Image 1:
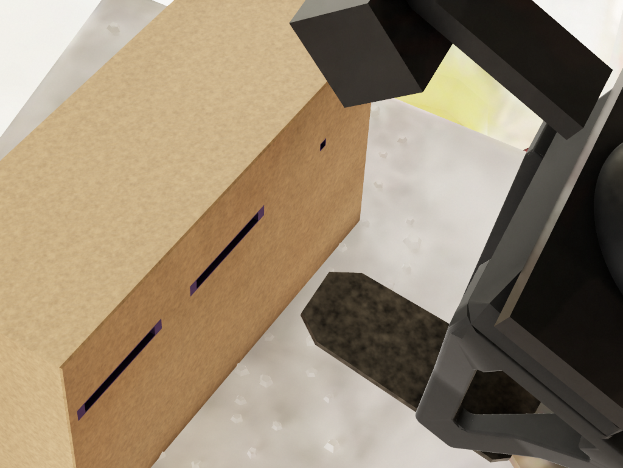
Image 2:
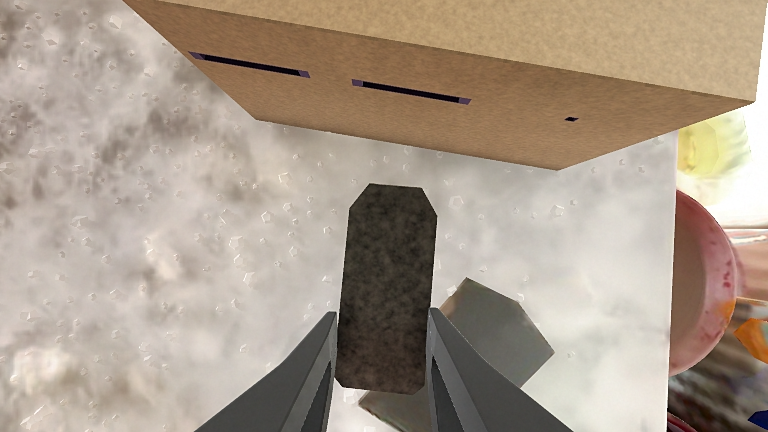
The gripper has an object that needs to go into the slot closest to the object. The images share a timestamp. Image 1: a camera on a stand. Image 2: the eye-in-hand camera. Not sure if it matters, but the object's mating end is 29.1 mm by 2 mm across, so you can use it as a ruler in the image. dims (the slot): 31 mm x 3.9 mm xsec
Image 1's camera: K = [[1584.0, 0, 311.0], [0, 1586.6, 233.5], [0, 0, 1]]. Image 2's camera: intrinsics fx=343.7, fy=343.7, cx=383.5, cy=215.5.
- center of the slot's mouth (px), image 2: (410, 92)
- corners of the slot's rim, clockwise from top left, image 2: (361, 81), (461, 97), (458, 102), (362, 86)
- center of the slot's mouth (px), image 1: (227, 249)
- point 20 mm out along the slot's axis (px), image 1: (285, 281)

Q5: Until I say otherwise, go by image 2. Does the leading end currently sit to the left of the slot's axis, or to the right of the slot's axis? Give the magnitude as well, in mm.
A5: 0 mm

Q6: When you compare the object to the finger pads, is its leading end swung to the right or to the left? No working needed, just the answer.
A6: right
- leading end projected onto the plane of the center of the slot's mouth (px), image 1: (228, 246)

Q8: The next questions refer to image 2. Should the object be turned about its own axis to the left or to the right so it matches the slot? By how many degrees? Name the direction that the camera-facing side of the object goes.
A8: right, 2 degrees

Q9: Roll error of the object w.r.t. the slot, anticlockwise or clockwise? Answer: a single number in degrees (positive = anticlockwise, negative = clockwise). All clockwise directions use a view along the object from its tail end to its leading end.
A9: 2
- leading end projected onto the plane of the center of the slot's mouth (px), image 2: (411, 90)

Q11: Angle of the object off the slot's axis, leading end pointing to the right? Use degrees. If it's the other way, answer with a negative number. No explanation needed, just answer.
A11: -5

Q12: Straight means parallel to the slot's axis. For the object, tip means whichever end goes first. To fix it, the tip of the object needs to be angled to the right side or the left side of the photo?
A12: It needs to be angled to the right side.

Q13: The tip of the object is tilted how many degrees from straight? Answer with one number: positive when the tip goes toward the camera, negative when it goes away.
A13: +14°

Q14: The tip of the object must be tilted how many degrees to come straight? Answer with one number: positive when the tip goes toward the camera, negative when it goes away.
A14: -14°
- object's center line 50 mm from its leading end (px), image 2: (382, 336)
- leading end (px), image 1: (314, 293)
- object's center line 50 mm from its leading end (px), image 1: (466, 387)

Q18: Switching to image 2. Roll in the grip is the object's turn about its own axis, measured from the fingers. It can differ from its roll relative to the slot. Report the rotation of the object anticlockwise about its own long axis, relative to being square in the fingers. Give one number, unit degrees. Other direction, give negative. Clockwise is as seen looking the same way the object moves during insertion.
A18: 3
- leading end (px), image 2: (395, 185)

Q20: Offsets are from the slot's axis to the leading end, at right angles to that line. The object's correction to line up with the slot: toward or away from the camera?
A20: Away

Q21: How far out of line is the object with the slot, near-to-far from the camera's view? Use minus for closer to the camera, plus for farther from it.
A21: -2 mm
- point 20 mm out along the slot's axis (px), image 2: (400, 154)

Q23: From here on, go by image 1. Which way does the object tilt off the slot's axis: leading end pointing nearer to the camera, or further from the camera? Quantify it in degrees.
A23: nearer, 14 degrees

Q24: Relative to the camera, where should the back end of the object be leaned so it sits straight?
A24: Toward the camera

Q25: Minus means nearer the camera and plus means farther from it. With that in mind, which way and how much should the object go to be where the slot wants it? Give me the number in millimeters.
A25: +1 mm
